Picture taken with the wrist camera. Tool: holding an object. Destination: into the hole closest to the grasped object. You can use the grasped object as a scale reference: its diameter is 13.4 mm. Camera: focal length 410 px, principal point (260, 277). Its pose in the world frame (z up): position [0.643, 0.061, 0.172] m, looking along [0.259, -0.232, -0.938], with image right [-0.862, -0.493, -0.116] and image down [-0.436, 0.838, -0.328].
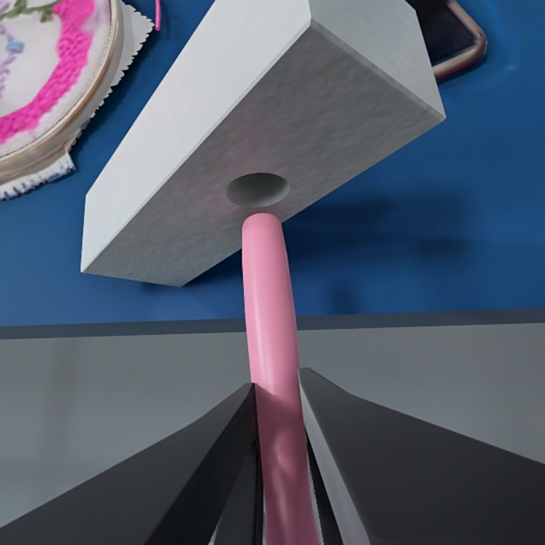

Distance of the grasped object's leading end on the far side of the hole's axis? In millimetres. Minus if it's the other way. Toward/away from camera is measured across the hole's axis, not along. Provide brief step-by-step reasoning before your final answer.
Leading end at (261, 222), hole at (257, 191)
Gap along the axis ≈ 4.1 mm
Pushed straight in, it lands at (260, 210)
Its miss has a component of 19.7 px away from the camera
Scale that way ≈ 1.74 px/mm
Offset = 19.7 / 1.74 = 11.3 mm
Answer: +11.3

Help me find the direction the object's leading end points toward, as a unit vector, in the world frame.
[0.57, -0.82, -0.08]

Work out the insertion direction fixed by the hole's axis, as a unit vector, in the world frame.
[0.57, -0.82, 0.00]

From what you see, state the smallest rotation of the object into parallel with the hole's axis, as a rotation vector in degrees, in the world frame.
[-4, -3, -1]

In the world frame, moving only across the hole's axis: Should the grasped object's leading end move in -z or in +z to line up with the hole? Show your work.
Move right ≈ -0.2 mm, along [-0.82, -0.56, -0.07]
Move away from the camera ≈ -11.3 mm, along [0.06, 0.04, -1.00]
z: -0.2 × -0.07 + -11.3 × -1.0 = 11.3 mm
Answer: +z

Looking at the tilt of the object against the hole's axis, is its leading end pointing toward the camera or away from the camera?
Away

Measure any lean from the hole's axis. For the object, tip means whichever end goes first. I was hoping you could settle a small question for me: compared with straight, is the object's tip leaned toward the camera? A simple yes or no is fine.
No

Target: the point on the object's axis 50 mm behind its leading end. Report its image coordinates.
(277, 391)

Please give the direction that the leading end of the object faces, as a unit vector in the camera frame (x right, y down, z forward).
[-0.08, -0.91, 0.41]

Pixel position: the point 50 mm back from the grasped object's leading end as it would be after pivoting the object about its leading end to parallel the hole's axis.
(277, 393)

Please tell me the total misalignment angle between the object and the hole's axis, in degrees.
5 deg
